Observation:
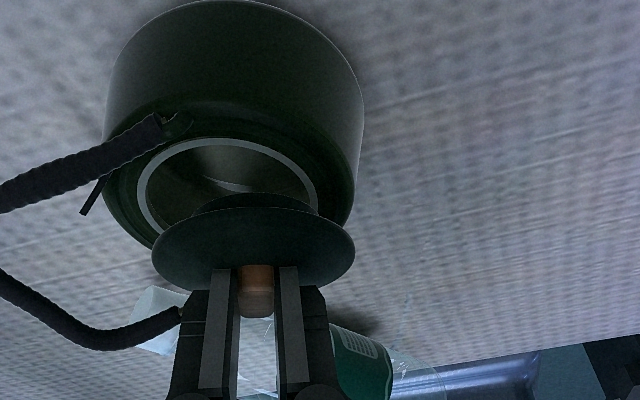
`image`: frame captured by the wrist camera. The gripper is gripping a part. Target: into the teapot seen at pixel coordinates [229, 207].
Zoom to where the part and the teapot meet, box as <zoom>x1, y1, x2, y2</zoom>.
<zoom>50, 20, 430, 400</zoom>
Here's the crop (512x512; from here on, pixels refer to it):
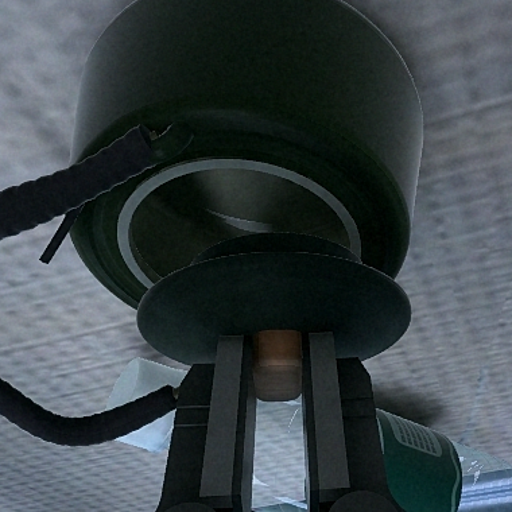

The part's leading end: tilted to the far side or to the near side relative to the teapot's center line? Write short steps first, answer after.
If it were straight, the part would be seen about 50° from end-on
It's seen about 62° from end-on
Its tail end leans 62 - 50 = 12° to the far side, so its leading end points to the near side
=> near side

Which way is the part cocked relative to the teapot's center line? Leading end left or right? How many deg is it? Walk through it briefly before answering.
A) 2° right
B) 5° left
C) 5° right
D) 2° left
Leading end at (277, 278)
20 mm back along its center line: (278, 358)
If it were straight, that would be at (272, 349)
The difference has a component of 7.2 px right
At about 4.58 px/mm, that's 7.2 / 4.58 = 1.6 mm
Its tail end leans asin(1.6 / 20) = 5° that way, so its leading end points left
=> B

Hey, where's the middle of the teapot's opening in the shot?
(241, 252)

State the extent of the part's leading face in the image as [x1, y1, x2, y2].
[186, 231, 365, 316]

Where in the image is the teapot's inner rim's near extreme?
(247, 169)

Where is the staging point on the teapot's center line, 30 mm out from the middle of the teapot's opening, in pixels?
(228, 355)

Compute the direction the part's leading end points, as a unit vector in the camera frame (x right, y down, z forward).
[-0.07, -0.85, 0.52]

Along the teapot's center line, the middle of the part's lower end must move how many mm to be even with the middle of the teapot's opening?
8.5 mm

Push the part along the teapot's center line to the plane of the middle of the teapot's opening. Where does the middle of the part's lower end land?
(279, 252)
